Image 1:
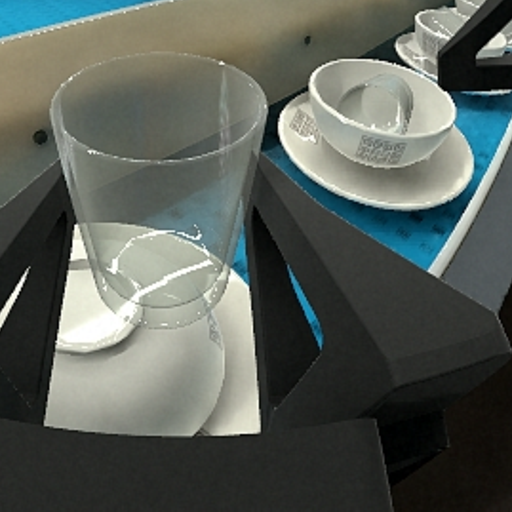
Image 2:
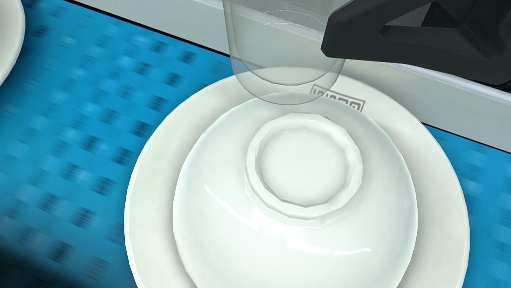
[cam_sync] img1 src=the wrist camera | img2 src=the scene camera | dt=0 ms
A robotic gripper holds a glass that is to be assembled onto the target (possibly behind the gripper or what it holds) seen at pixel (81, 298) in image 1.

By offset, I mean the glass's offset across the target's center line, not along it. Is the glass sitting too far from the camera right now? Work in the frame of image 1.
No
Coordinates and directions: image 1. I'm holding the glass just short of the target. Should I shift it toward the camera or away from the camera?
I should shift it away from the camera.
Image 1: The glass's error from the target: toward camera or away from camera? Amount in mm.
Toward camera, 10.9 mm.
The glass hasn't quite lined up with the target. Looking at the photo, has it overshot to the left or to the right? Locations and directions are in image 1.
It has overshot to the right.
